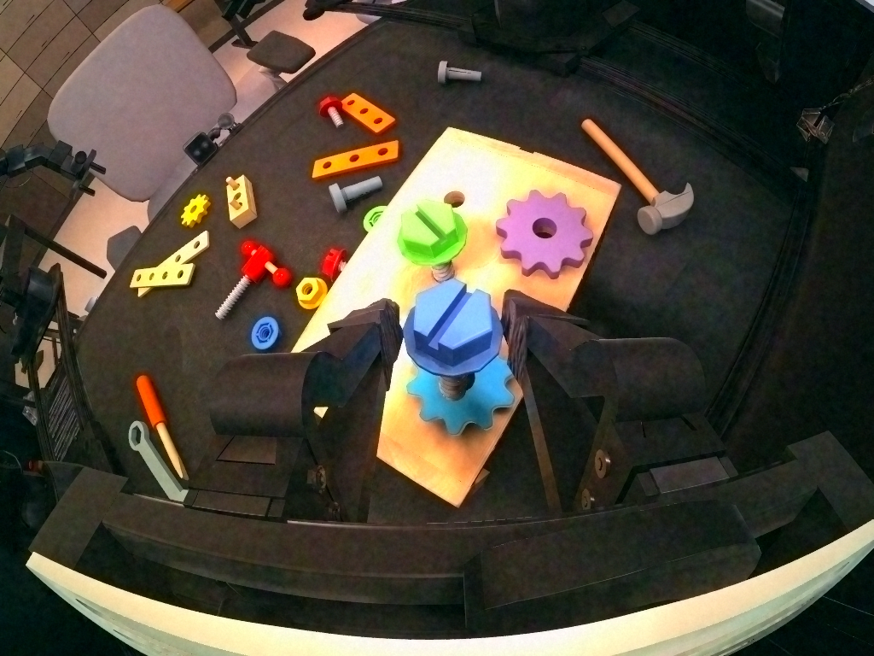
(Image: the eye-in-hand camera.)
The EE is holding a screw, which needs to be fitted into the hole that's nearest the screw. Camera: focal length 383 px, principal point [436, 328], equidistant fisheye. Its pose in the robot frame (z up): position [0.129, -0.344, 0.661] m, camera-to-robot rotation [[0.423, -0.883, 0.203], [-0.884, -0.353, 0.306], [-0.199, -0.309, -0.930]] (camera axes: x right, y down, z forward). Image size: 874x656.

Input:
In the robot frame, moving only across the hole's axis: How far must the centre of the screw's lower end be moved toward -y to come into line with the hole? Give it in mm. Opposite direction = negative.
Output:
-1.7

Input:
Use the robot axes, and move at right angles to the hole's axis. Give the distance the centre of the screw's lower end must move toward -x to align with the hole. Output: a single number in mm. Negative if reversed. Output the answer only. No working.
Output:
-7.7

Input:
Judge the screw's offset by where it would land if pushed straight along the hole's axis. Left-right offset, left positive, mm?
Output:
1.8 mm

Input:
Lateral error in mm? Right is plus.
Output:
-1.8 mm

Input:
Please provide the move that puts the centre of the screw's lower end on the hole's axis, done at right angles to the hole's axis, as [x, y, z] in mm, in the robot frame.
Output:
[7.7, 1.7, 0.0]

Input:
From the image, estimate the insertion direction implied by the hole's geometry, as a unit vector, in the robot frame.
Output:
[0.00, 0.00, -1.00]

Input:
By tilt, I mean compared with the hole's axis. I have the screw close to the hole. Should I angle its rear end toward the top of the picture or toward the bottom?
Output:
Bottom

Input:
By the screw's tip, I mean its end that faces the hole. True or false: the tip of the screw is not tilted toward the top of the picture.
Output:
True

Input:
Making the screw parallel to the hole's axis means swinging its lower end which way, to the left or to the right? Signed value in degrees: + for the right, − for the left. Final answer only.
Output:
9

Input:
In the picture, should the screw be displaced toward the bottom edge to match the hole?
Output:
No

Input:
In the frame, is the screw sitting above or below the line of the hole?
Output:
Below
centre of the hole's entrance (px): [461, 377]
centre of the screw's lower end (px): [453, 390]
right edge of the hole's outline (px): [475, 377]
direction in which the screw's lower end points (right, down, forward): [0.03, 0.55, 0.83]

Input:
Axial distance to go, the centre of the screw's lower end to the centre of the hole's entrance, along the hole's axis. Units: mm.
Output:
Hard to tell from nearly end-on: about 0 to 17 mm. A look from the side would help.
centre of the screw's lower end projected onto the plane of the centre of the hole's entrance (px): [457, 394]
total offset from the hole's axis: 7.9 mm
